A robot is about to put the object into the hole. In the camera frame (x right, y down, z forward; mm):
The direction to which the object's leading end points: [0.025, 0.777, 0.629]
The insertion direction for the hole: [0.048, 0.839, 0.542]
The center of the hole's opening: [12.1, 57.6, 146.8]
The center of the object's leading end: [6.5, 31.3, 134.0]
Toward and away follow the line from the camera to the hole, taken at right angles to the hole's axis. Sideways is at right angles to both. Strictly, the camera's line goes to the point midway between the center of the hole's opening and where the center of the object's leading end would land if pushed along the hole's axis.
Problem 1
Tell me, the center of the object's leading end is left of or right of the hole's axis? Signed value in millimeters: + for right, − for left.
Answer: -4.4

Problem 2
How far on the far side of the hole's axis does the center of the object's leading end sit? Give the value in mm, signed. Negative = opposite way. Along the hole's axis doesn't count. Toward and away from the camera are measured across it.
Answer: 3.3

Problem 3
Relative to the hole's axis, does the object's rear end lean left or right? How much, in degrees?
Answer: 2 degrees right

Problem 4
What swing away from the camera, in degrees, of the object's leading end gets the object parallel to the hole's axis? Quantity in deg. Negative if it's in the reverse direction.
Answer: -6
